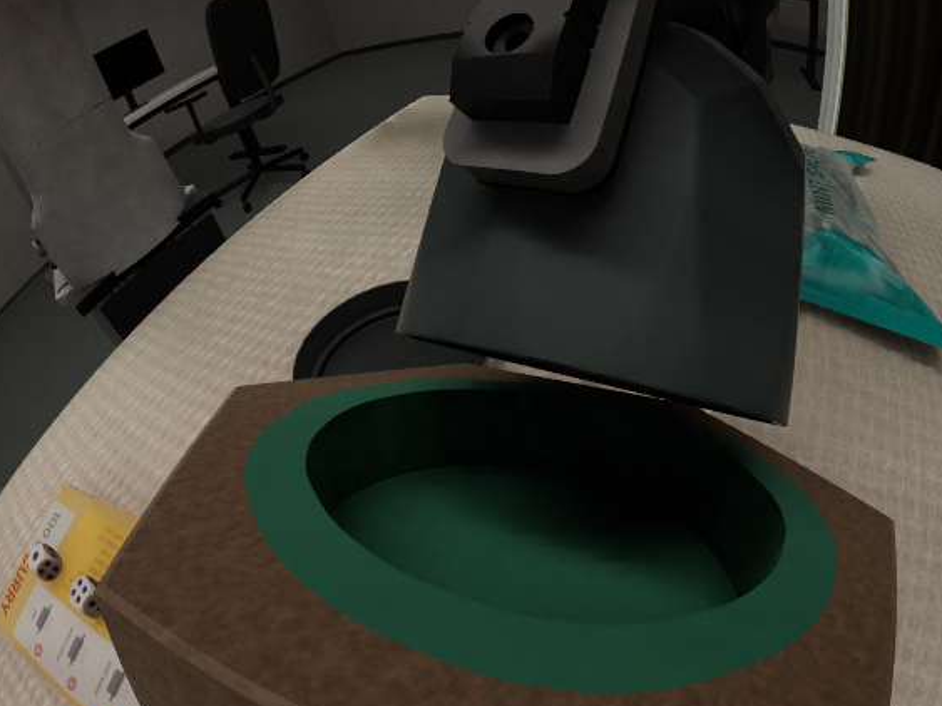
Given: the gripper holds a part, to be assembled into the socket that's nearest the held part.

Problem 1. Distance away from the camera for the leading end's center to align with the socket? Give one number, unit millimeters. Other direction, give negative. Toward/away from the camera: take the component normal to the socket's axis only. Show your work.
Leading end at [592, 379], socket at [554, 458]
Gap along the axis ≈ 11.0 mm
Pushed straight in, it lands at [581, 434]
Its miss has a component of 28.7 px further from the camera
Scale that way ≈ 1.94 px/mm
Offset = 28.7 / 1.94 = 14.8 mm
Final answer: -14.8
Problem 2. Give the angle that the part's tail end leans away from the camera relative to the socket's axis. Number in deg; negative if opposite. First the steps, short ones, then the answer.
If it were straight, the part would be seen about 78° from end-on
It's seen about 91° from end-on
Its tail end leans 91 - 78 = 13° further from the camera, so its leading end points nearer to the camera
Final answer: 13
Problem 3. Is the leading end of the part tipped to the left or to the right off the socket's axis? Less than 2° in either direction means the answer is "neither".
left
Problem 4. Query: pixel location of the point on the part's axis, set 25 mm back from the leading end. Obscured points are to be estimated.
[618, 251]
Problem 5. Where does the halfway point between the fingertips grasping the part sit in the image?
[614, 273]
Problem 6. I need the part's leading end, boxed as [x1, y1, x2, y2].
[396, 333, 787, 427]
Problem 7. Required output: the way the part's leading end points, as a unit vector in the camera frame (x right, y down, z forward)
[-0.22, 0.97, 0.06]
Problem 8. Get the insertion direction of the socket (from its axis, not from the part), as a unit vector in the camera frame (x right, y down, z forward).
[-0.10, 0.96, 0.26]
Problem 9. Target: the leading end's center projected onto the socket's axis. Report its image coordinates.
[565, 394]
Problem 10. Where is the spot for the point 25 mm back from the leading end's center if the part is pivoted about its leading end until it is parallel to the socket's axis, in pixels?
[612, 245]
